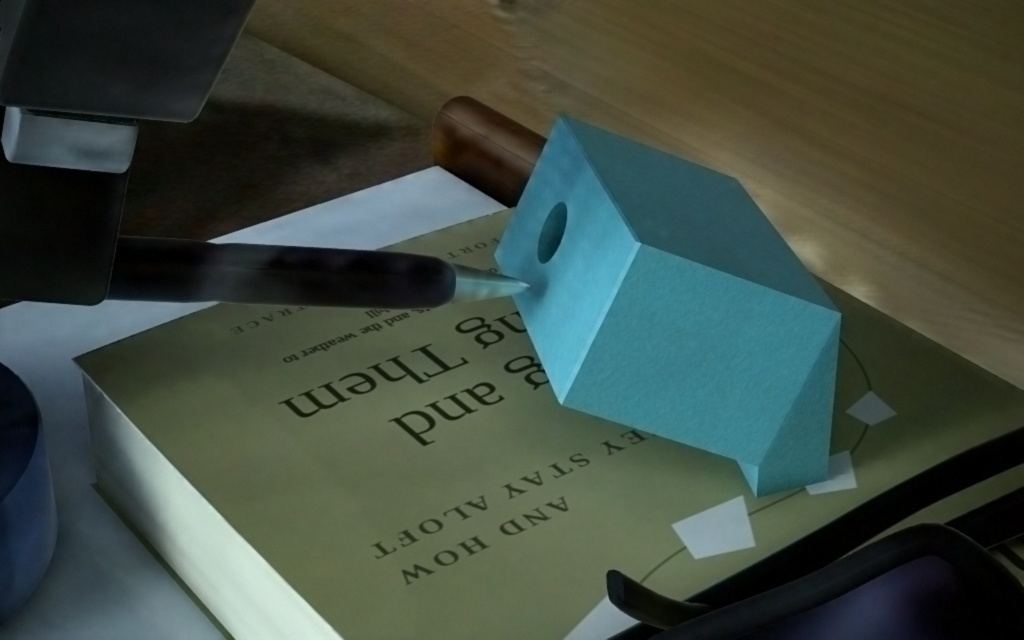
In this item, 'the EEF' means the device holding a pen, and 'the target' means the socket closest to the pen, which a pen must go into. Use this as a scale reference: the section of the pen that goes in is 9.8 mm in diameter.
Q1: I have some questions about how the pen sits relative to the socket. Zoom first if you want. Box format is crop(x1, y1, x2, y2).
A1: crop(310, 90, 650, 430)
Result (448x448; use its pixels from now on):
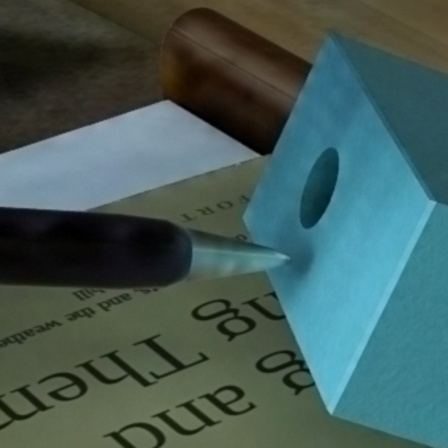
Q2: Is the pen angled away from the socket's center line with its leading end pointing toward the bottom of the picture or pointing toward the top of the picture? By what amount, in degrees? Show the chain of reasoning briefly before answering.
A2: Leading end at (291, 259)
30 mm back along its center line: (71, 249)
If it were straight, that would be at (81, 189)
The difference has a component of 60.1 px toward the bottom of the picture
At about 7.87 px/mm, that's 60.1 / 7.87 = 7.6 mm
Its back end leans asin(7.6 / 30) = 15° that way, so its leading end points toward the top of the picture
So: 15 degrees up
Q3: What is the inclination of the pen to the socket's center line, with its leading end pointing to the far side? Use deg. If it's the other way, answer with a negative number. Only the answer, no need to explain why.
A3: +3
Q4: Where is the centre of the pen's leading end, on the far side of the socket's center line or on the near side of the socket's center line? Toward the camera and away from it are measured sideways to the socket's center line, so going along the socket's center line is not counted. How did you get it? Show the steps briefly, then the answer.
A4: Leading end at (291, 259), socket at (319, 188)
Gap along the axis ≈ 3.0 mm
Pushed straight in, it lands at (311, 266)
Its miss has a component of 18.0 px to the near side
Scale that way ≈ 2.59 px/mm
Offset = 18.0 / 2.59 = 6.9 mm
So: near side
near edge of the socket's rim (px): (333, 192)
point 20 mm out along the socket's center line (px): (183, 141)
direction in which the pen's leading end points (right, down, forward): [0.93, 0.04, 0.35]
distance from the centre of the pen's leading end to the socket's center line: 12.3 mm
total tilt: 15 degrees
